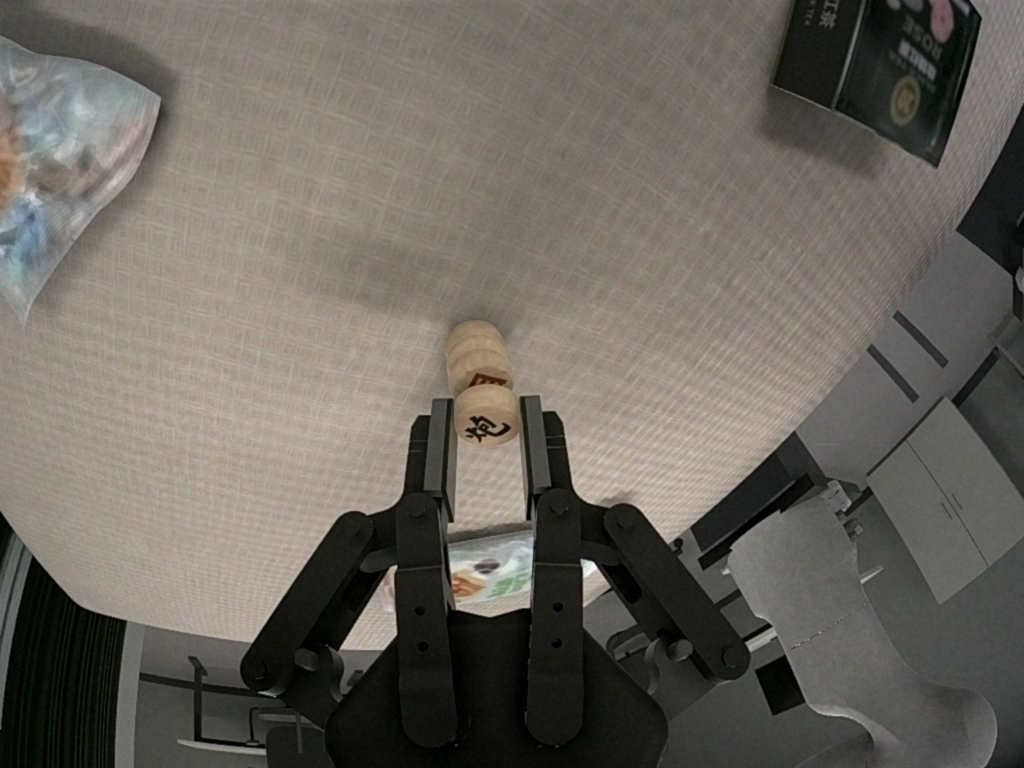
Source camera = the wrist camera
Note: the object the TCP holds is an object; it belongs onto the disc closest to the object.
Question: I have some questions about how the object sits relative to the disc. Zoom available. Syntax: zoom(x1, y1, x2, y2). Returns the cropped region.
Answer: zoom(410, 340, 540, 470)
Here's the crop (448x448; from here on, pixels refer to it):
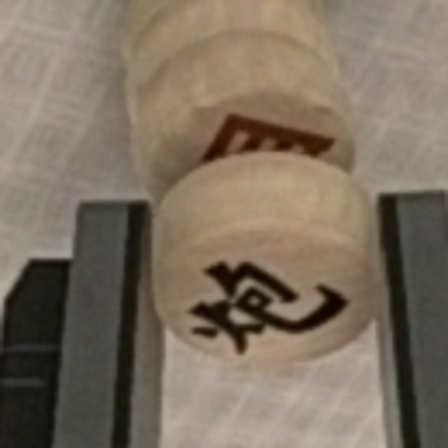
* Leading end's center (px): (267, 222)
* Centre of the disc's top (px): (253, 171)
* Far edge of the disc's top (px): (270, 242)
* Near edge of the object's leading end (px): (247, 145)
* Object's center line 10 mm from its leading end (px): (268, 297)
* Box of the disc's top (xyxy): [145, 90, 358, 246]
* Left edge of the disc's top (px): (147, 198)
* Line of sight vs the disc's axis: 45 deg
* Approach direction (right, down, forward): [-0.22, -0.68, 0.70]
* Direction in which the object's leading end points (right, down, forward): [-0.05, -0.73, 0.69]

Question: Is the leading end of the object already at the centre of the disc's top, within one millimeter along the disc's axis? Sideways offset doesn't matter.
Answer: No
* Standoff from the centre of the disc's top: 7.4 mm
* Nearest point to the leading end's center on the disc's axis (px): (265, 220)
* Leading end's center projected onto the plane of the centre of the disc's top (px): (254, 173)

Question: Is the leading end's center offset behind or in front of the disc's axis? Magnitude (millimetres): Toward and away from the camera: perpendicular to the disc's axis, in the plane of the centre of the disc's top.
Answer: Behind, 0.3 mm

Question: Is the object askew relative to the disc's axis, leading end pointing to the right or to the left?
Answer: Right

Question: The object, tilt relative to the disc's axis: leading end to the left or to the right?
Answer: Right
